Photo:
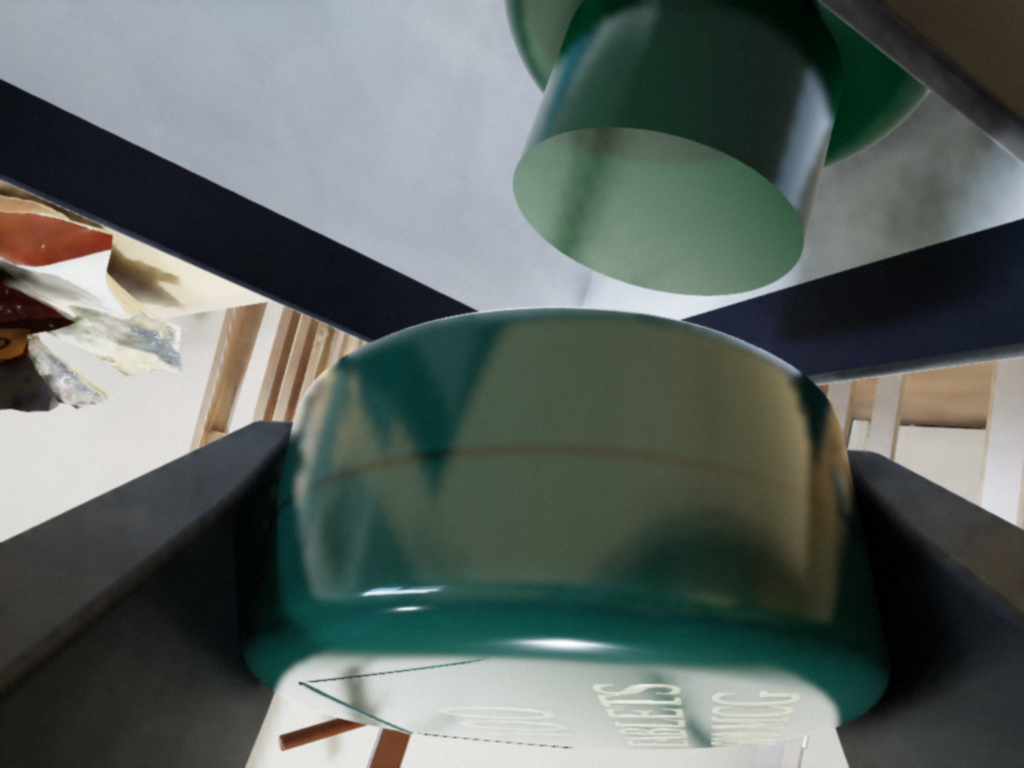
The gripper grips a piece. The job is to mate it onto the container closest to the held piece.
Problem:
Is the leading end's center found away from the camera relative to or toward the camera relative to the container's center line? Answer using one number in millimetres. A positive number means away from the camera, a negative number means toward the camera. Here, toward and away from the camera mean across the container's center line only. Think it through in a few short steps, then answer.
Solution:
Leading end at (561, 458), container at (651, 224)
Gap along the axis ≈ 30.5 mm
Pushed straight on, it lands at (666, 129)
Its miss has a component of 94.2 px toward the camera
Scale that way ≈ 5.89 px/mm
Offset = 94.2 / 5.89 = 16.0 mm
Final answer: -16.0
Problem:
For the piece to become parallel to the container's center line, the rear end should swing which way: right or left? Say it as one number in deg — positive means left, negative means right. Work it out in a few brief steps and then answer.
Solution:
Leading end at (561, 458)
10 mm back along its center line: (558, 589)
If it were straight, that would be at (520, 587)
The difference has a component of 36.5 px right
At about 14.23 px/mm, that's 36.5 / 14.23 = 2.6 mm
Its rear end leans asin(2.6 / 10) = 15° that way, so its leading end points left
Final answer: +15
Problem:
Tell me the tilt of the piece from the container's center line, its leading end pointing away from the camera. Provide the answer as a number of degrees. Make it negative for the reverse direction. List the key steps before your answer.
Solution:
If it were straight, the piece would be seen about 78° from end-on
It's seen about 64° from end-on
Its rear end leans 78 - 64 = 14° toward the camera, so its leading end points away from the camera
Final answer: +14
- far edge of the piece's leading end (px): (549, 546)
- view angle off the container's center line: 60°
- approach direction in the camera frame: [0.31, -0.91, 0.27]
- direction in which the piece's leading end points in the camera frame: [0.05, -0.85, 0.52]
